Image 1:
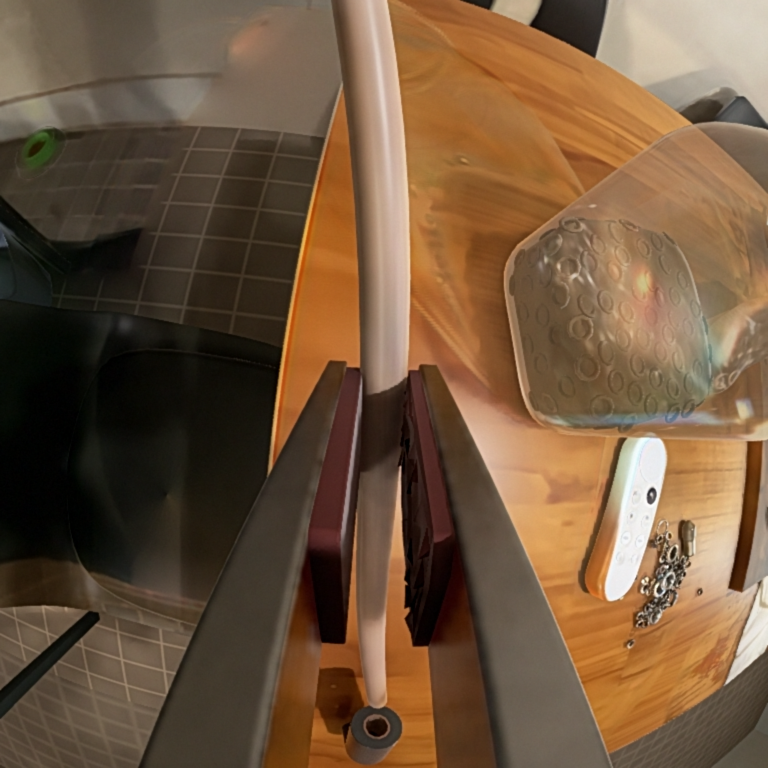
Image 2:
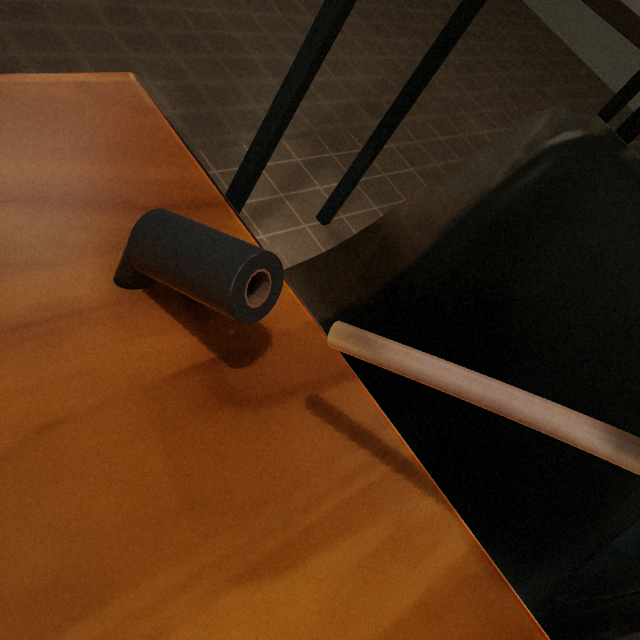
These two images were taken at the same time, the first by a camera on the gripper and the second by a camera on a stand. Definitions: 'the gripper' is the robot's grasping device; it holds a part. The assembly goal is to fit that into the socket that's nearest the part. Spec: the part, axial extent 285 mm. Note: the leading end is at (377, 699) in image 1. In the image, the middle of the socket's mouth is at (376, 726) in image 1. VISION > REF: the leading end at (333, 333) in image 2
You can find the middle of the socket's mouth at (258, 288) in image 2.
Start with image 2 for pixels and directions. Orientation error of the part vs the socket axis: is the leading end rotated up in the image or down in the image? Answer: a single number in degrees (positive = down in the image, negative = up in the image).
5
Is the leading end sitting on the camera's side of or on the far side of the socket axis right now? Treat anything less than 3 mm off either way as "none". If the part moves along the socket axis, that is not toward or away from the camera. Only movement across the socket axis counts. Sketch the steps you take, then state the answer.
Image 2: leading end at (333, 333), socket at (258, 288)
Image 1: leading end at (377, 699), socket at (376, 726)
Let g be the gap along the axis, d the offset away from image 2's camera, and s the offset downward in image 2
s ≈ 3.1 mm
In image 2 it looks 27.6 mm out along the axis: 0.79 g + 0.61 d - 0.01 s = 27.6
In image 1 it looks -4.9 mm across the axis (right is positive): -1.0 d + 0.08 s = -4.9
Solving: g = 31.0 mm, d = 5.1 mm
So: Far side
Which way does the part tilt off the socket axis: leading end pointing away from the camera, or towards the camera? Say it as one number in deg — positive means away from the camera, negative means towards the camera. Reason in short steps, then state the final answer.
If it were straight, the part would be seen about 60° from end-on
It's seen about 67° from end-on
Its back end leans 67 - 60 = 7° away from the camera, so its leading end points towards the camera
So: -7
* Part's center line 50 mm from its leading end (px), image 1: (373, 658)
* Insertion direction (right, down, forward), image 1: [-0.12, 0.91, 0.41]
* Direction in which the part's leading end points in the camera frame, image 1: [0.01, 0.90, 0.43]
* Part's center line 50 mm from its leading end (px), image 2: (483, 388)
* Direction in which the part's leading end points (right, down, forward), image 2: [-0.85, -0.30, 0.42]
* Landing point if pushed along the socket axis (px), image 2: (262, 300)
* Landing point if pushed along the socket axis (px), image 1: (370, 717)
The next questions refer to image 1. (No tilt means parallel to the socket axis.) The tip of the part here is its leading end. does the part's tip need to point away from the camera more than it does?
no
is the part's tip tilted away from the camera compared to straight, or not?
yes
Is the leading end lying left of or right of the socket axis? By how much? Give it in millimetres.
Left, 4.8 mm
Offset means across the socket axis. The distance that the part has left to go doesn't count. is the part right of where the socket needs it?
no
